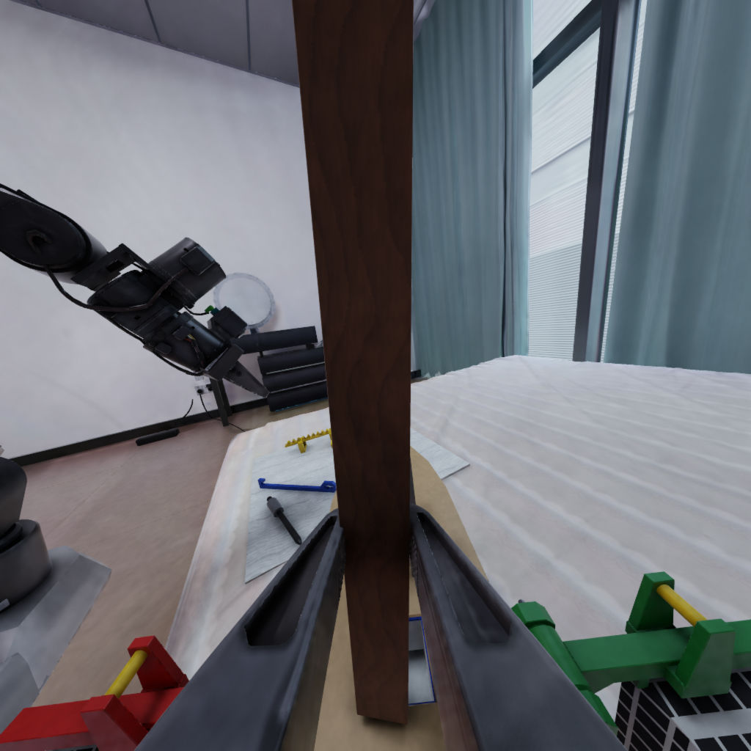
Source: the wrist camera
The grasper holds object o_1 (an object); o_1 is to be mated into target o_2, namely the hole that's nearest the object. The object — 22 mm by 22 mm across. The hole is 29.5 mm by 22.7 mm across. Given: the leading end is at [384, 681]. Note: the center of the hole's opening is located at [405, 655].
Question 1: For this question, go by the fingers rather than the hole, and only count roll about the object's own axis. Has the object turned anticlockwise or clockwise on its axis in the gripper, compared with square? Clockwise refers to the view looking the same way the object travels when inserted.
clockwise
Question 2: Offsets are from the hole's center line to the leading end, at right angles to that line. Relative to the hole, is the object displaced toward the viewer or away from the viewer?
Toward the viewer
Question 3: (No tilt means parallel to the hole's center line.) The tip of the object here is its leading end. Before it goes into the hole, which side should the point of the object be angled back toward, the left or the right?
It should be angled back toward the right.
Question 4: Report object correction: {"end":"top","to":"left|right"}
{"end":"top","to":"left"}
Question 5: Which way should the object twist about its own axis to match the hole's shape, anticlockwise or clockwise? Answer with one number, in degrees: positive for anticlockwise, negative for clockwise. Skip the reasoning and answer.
8
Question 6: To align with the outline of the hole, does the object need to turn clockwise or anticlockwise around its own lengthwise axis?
anticlockwise
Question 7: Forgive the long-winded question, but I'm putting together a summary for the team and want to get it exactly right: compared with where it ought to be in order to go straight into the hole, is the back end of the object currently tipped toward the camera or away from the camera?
Toward
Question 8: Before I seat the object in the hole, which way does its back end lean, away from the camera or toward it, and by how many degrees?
Toward the camera, by 2 degrees.
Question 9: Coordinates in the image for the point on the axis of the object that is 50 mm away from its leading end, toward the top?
[381, 607]
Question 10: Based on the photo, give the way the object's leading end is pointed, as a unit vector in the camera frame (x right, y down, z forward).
[0.03, 0.97, 0.26]
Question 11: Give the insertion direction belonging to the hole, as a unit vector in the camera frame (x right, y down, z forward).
[0.13, 0.96, 0.23]
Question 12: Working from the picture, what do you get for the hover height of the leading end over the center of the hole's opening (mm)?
3 mm
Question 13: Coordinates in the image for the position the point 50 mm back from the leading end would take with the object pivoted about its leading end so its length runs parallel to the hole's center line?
[369, 604]
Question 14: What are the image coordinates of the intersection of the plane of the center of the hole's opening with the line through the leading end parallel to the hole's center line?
[385, 686]
